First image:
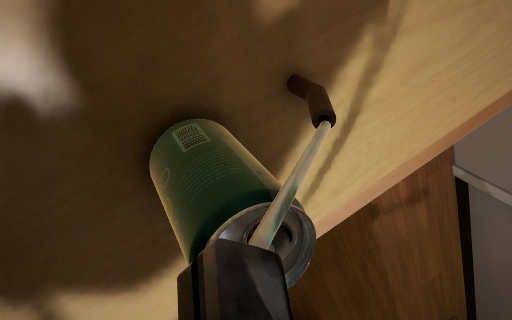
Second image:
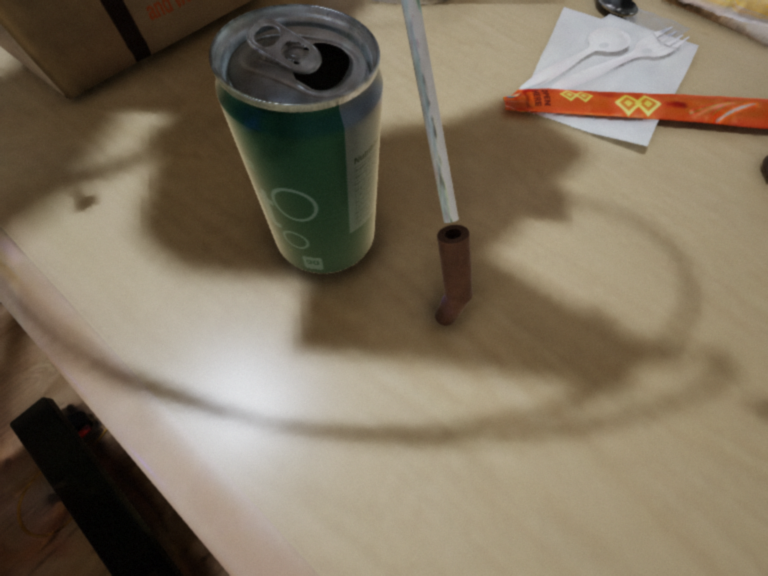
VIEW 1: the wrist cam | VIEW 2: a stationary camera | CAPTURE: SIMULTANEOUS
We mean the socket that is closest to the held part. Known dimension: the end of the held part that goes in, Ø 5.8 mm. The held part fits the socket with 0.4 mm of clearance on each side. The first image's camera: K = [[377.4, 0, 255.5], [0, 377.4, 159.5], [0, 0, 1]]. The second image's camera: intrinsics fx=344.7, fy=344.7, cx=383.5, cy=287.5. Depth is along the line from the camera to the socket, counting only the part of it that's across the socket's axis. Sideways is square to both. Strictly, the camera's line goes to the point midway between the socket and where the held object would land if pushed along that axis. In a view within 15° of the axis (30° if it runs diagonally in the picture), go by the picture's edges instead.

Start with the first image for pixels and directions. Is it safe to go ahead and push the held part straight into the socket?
Not yet. Swing the held part's rear end 16° to the right and 12° away from the viewer, pivoting on its leading end. Then slide it straight in.
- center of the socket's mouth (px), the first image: x=324, y=120
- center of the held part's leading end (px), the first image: x=325, y=125
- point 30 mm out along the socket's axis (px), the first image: x=333, y=148
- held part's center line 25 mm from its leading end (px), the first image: x=315, y=143
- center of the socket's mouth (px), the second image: x=453, y=233
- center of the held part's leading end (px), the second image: x=451, y=220
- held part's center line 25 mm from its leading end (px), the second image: x=439, y=154
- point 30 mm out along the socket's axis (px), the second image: x=446, y=163
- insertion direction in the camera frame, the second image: [0.21, 0.71, 0.67]
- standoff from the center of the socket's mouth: 6 mm
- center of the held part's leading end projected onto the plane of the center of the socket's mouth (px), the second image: x=452, y=233
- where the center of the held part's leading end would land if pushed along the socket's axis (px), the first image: x=323, y=120
